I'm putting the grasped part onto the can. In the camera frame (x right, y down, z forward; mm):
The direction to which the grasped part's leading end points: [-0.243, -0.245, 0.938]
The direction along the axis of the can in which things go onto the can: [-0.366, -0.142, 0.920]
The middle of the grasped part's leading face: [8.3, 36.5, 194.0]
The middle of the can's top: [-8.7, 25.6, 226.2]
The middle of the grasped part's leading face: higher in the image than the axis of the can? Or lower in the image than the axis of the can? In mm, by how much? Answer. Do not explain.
Lower, 6 mm
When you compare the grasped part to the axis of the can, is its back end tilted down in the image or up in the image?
Down
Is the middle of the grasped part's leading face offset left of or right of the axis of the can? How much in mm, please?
Right, 4 mm
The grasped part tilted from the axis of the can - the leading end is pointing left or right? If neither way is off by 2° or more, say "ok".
Right
